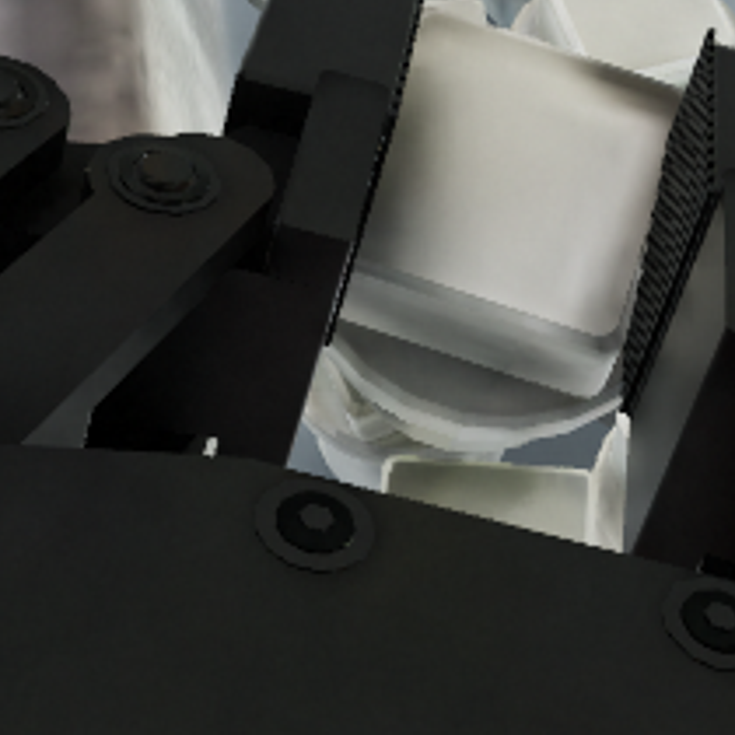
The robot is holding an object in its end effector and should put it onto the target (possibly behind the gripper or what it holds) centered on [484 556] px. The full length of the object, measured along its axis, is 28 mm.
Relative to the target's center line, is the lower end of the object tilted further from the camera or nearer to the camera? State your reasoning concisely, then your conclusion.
If it were straight, the object would be seen about 30° from end-on
It's seen about 21° from end-on
Its upper end leans 30 - 21 = 9° nearer to the camera, so its lower end points further from the camera
So: further

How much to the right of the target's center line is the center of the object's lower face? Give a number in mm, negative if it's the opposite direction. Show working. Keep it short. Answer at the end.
Lower end at (470, 328), target at (484, 556)
Gap along the axis ≈ 29.3 mm
Pushed straight on, it lands at (457, 502)
Its miss has a component of 31.8 px to the left
Scale that way ≈ 11.9 px/mm
Offset = 31.8 / 11.9 = 2.7 mm
So: -2.7

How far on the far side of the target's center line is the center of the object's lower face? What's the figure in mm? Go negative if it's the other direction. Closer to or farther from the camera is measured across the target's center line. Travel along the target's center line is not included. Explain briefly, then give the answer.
Lower end at (470, 328), target at (484, 556)
Gap along the axis ≈ 29.3 mm
Pushed straight on, it lands at (457, 502)
Its miss has a component of 51.4 px further from the camera
Scale that way ≈ 11.07 px/mm
Offset = 51.4 / 11.07 = 4.6 mm
So: 4.6

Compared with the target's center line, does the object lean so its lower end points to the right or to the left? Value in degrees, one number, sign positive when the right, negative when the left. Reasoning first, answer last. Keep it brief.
Lower end at (470, 328)
20 mm back along its center line: (501, 222)
If it were straight, that would be at (481, 176)
The difference has a component of 23.6 px to the right
At about 15.1 px/mm, that's 23.6 / 15.1 = 1.6 mm
Its upper end leans asin(1.6 / 20) = 5° that way, so its lower end points to the left
So: -5
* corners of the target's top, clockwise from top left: (386, 448), (598, 464), (588, 671), (362, 654)
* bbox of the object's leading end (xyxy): [337, 206, 600, 457]
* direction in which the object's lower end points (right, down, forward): [-0.15, 0.47, 0.87]
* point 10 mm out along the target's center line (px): (489, 503)
